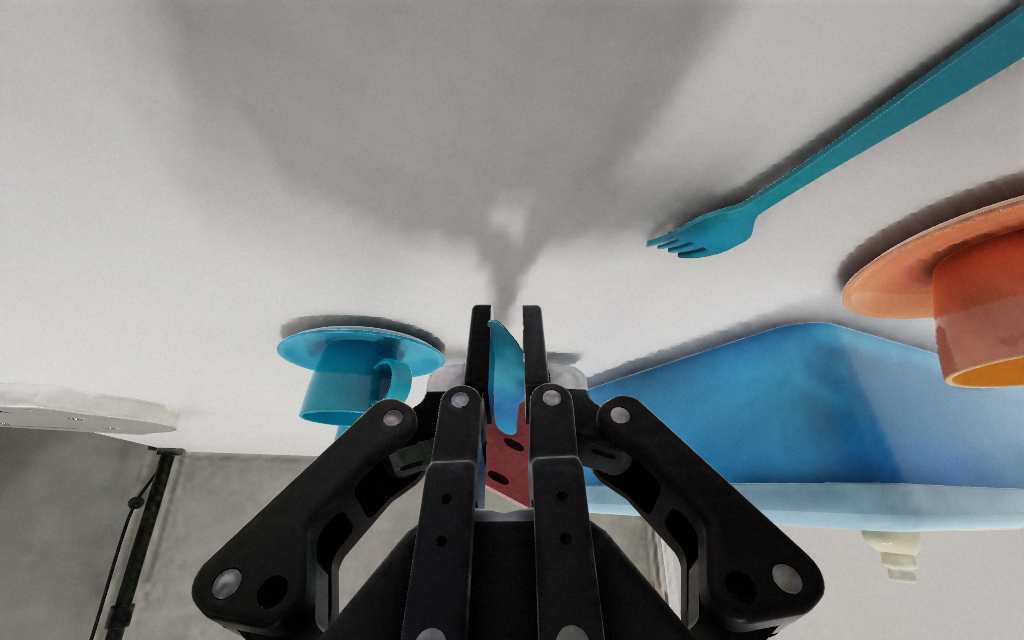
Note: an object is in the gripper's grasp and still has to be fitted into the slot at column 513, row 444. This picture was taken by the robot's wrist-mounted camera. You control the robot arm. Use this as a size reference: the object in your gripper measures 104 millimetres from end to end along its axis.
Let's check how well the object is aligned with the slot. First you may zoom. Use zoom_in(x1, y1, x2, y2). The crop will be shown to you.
zoom_in(450, 360, 550, 460)
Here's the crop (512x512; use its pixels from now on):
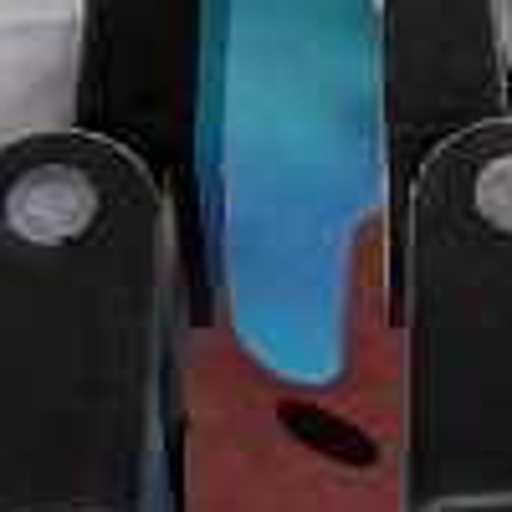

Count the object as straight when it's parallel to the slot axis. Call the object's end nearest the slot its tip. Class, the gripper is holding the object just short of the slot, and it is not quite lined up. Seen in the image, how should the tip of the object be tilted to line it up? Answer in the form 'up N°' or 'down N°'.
up 11°

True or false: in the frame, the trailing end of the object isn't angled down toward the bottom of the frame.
True

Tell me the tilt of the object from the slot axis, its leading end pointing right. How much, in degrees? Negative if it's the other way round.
+8

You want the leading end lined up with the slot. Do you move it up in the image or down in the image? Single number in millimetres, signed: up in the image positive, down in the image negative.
-3

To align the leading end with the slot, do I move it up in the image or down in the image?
Down

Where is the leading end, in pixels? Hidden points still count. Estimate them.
(287, 368)

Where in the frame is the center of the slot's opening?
(327, 433)

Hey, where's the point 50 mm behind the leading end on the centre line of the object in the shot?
(288, 170)

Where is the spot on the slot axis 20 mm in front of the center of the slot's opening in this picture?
(357, 413)

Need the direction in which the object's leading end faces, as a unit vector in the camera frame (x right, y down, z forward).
[-0.01, 0.54, 0.84]

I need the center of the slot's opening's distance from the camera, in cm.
26.8 cm

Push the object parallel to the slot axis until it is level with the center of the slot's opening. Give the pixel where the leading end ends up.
(249, 403)

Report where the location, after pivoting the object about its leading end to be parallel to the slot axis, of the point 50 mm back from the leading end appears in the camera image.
(376, 286)

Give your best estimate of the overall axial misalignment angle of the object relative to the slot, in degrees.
14°
